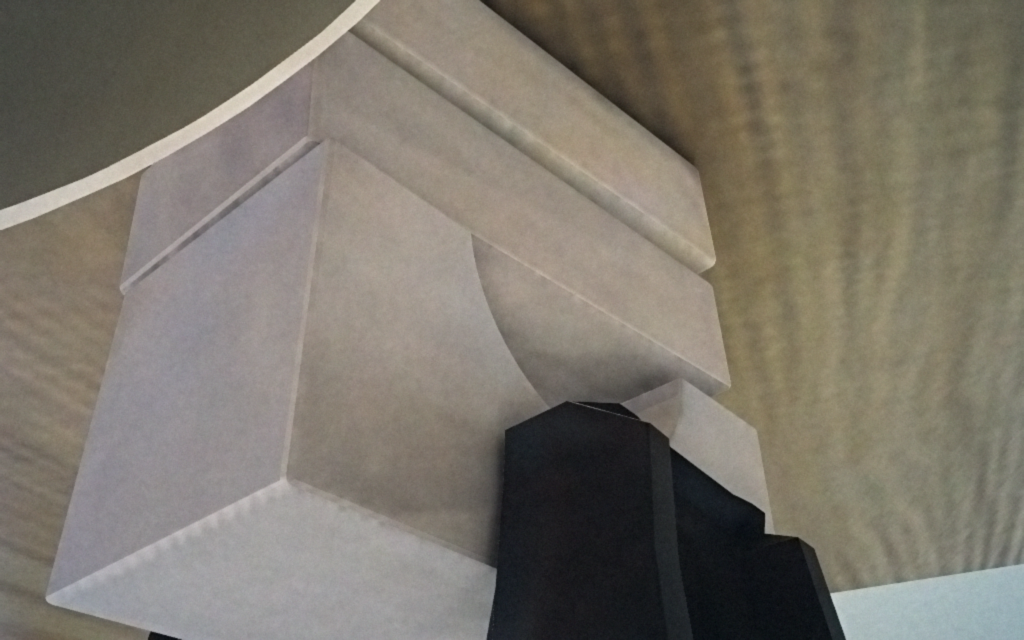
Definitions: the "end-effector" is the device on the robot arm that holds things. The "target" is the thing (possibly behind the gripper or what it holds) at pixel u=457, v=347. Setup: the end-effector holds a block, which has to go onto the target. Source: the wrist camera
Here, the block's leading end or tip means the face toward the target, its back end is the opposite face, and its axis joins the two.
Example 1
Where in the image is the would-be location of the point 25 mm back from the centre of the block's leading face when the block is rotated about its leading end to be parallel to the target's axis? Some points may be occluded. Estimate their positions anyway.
[483, 612]
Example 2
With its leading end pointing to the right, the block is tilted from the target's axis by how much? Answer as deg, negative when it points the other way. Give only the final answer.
3
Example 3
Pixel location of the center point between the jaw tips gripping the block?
[463, 524]
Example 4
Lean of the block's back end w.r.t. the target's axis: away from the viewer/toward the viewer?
toward
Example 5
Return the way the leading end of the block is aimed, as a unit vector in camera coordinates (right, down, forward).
[-0.01, -0.81, 0.58]
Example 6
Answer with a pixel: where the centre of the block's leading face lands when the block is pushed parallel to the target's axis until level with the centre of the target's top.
[473, 345]
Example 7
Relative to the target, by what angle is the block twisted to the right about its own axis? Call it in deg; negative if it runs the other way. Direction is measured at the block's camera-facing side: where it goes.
1
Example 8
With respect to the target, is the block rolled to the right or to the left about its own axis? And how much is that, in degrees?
right, 1°
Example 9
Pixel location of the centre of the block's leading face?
[474, 366]
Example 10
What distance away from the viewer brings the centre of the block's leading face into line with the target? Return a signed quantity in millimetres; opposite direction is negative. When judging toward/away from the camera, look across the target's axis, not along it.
0
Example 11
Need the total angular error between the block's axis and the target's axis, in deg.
4°
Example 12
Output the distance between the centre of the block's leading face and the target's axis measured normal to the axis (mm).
2 mm
